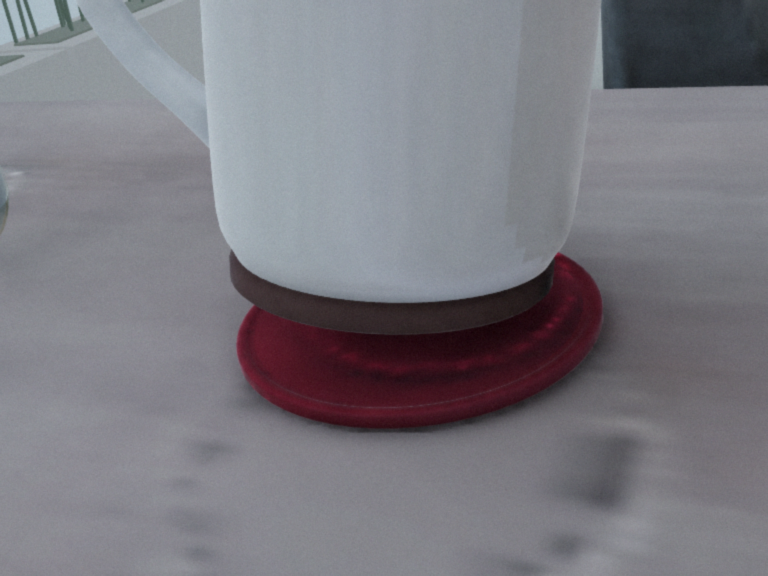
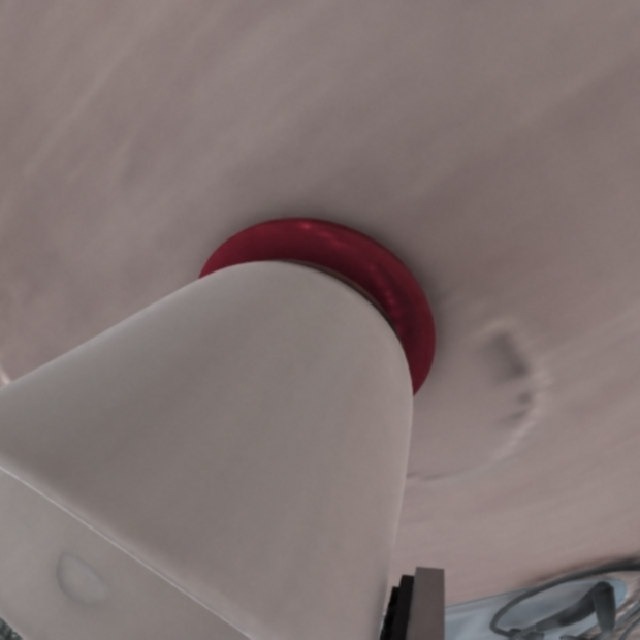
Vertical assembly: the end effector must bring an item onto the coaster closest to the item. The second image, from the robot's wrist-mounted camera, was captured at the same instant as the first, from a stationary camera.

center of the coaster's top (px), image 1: (416, 308)
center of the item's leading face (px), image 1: (391, 272)
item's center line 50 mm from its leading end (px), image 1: (395, 56)
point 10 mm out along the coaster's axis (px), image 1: (410, 271)
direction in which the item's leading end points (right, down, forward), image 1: [-0.01, 0.93, 0.36]
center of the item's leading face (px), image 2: (293, 366)
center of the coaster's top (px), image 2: (307, 339)
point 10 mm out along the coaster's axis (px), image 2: (299, 357)
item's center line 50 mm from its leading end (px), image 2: (232, 457)
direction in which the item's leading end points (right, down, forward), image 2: [0.31, -0.23, 0.92]
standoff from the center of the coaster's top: 10.6 mm
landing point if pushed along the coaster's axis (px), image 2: (302, 348)
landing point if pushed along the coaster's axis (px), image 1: (397, 311)
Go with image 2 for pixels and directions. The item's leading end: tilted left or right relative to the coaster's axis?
right
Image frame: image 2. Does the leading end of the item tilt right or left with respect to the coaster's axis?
right
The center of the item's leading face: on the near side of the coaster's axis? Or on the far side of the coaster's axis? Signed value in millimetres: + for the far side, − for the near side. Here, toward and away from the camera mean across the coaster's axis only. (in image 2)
+4.5
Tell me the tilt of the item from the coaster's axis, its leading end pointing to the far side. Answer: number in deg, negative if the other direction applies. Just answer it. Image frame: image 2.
+9
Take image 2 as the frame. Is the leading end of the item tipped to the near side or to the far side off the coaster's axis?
far side
